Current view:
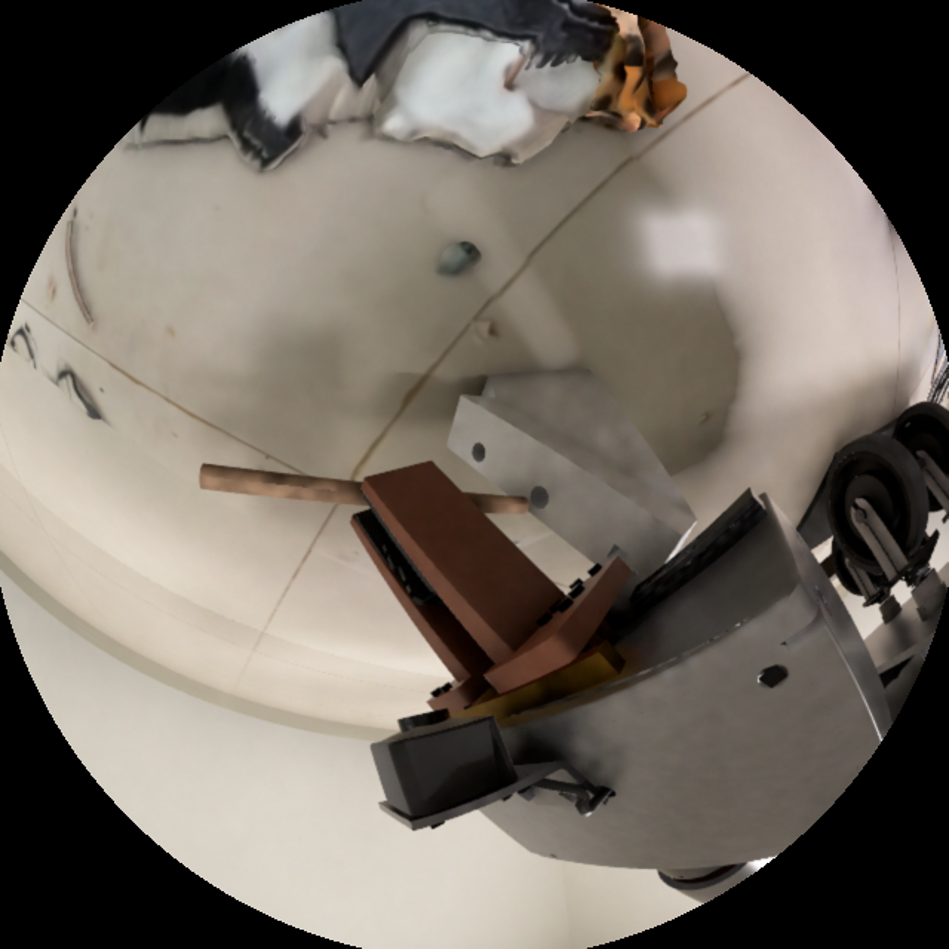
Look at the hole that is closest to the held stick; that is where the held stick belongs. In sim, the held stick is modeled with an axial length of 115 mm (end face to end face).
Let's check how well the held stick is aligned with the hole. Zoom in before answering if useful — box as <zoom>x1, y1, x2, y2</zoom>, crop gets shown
<zoom>460, 430, 610, 580</zoom>
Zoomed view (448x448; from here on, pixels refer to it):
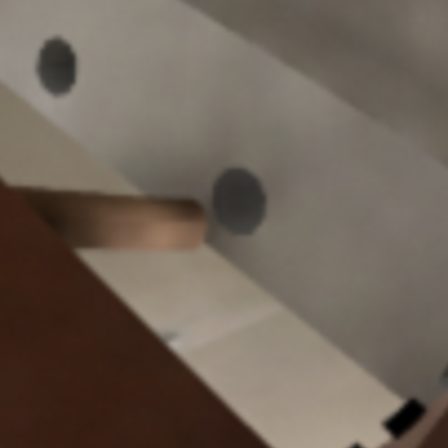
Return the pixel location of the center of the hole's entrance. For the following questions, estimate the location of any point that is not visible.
[238, 201]
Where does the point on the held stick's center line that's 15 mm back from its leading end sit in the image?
[99, 219]
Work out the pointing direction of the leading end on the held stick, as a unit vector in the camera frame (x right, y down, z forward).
[0.85, 0.10, 0.52]
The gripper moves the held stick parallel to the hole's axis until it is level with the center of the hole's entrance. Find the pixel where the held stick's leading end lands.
[203, 221]
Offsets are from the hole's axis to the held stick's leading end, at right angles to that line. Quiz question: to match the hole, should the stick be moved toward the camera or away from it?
Toward it
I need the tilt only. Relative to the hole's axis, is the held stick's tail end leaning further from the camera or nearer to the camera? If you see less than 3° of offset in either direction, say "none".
Further
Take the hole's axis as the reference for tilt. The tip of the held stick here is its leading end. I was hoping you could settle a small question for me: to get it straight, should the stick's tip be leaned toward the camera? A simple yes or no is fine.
No
